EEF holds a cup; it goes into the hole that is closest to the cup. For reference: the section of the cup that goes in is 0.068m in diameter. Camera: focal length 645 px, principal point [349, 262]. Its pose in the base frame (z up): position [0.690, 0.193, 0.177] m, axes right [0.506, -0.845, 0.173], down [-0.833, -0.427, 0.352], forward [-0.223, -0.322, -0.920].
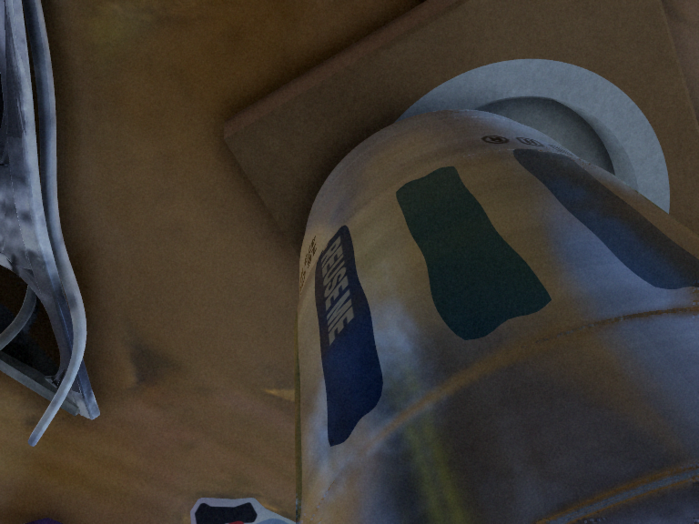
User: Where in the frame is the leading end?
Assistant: [439, 239]
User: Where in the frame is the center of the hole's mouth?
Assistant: [512, 237]
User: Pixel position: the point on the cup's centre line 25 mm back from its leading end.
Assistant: [468, 298]
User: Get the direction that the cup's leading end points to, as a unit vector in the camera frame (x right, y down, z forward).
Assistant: [-0.13, -0.53, 0.84]
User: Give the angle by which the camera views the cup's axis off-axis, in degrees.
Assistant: 34°
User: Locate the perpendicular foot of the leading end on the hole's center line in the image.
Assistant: [524, 246]
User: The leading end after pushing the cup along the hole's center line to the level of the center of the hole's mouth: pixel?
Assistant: [430, 230]
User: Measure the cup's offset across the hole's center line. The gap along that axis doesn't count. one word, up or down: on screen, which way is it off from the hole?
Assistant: up
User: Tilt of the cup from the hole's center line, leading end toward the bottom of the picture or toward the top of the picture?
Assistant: Up
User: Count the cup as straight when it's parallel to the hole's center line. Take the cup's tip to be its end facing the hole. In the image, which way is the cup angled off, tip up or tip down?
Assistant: Tip up
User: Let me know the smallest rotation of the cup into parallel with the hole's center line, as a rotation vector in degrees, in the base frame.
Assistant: [-4, 11, 0]
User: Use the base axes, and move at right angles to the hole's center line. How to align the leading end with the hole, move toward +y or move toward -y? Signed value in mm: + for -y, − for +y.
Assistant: +20.6
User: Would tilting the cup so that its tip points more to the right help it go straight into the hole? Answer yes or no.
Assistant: no
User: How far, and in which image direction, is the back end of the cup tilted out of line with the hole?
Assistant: 2° to the left
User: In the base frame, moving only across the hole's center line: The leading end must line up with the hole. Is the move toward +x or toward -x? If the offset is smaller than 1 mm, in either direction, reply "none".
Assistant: +x
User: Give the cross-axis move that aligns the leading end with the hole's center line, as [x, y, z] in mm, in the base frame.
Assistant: [8.5, -20.6, 0.0]
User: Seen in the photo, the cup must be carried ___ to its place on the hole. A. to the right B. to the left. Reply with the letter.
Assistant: A
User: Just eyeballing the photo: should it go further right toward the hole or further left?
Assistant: It should go further right.
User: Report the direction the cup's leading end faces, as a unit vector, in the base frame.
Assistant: [0.19, 0.06, -0.98]
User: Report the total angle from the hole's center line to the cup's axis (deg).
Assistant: 11°
